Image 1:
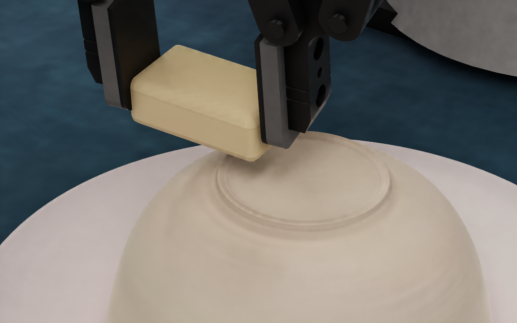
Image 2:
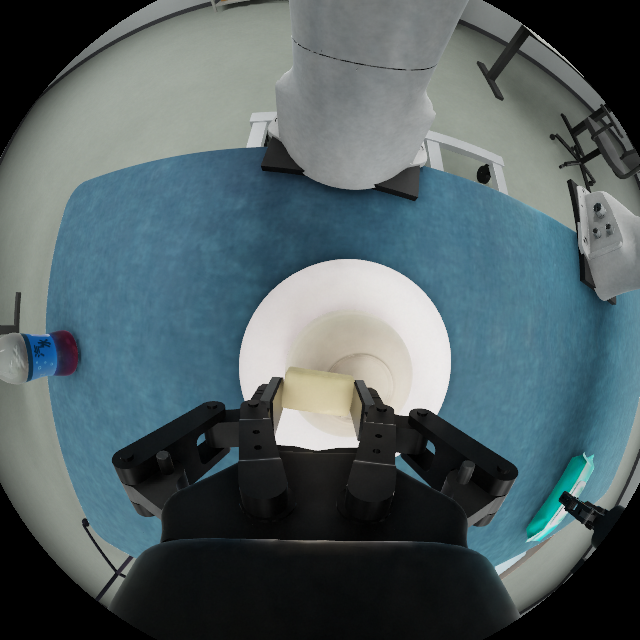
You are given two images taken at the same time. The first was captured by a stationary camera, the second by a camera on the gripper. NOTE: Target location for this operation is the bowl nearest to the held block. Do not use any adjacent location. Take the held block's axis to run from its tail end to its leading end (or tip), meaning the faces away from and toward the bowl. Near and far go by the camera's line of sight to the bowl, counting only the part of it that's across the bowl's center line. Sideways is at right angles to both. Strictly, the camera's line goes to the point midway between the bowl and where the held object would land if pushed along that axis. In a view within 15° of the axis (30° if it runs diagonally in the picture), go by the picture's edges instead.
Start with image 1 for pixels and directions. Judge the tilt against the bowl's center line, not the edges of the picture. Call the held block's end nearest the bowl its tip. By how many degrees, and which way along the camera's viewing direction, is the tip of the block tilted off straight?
4° away from the camera
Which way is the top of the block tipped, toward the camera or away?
toward
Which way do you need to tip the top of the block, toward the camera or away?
away
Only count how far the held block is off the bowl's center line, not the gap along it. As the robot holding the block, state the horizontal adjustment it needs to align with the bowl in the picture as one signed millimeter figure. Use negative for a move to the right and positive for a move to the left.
-25.2 mm
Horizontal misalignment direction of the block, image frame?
left
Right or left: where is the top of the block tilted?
left
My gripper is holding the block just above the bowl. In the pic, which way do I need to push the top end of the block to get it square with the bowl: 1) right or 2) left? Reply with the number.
1
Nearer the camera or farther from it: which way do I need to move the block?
Nearer the camera.
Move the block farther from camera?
No
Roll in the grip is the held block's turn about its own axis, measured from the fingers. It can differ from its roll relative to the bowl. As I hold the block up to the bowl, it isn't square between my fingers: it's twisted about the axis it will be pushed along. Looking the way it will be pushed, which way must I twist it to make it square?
Counterclockwise
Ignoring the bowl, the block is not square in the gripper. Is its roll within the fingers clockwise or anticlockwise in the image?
Clockwise
